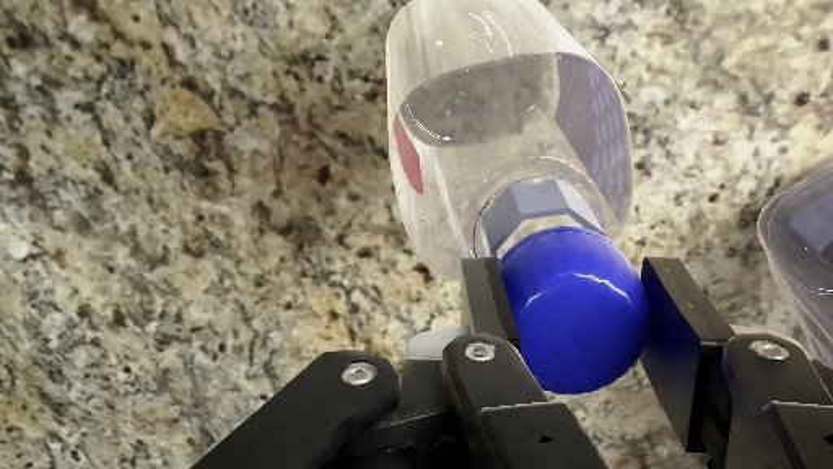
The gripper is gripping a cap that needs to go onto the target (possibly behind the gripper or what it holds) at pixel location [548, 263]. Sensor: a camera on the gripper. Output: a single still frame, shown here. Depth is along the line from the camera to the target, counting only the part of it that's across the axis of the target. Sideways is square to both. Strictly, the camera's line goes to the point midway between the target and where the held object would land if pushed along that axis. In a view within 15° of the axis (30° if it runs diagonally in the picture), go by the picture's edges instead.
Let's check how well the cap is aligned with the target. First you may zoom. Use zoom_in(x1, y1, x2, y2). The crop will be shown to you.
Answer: zoom_in(450, 130, 730, 410)
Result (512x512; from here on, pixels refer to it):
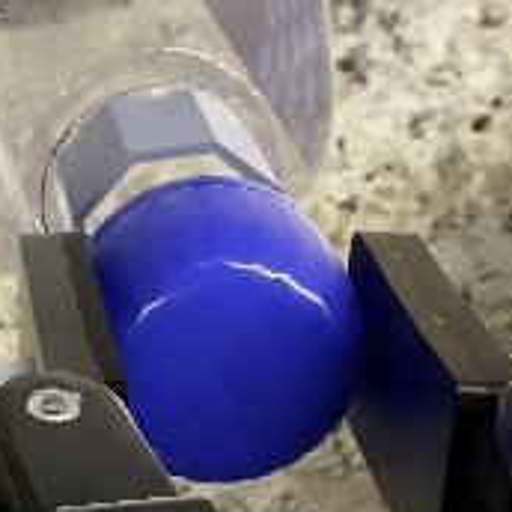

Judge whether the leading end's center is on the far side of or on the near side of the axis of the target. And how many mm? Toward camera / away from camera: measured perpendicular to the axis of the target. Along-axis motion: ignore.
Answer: far side, 5.2 mm

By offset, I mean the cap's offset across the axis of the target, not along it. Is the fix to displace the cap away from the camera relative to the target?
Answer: No

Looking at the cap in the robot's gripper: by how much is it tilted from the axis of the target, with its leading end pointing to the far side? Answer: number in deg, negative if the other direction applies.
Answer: 2.2

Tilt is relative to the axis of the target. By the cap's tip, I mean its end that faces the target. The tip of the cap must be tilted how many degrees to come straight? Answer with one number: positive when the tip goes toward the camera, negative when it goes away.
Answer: +2.2°
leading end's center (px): [197, 292]
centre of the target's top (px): [179, 242]
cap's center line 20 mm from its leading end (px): [231, 379]
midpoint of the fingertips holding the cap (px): [207, 317]
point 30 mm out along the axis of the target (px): [233, 380]
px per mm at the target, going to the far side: 7.4
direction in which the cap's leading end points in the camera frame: [-0.02, -0.40, 0.92]
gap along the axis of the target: 3.3 mm
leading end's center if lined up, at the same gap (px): [184, 255]
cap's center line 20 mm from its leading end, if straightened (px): [233, 385]
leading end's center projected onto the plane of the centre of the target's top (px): [192, 278]
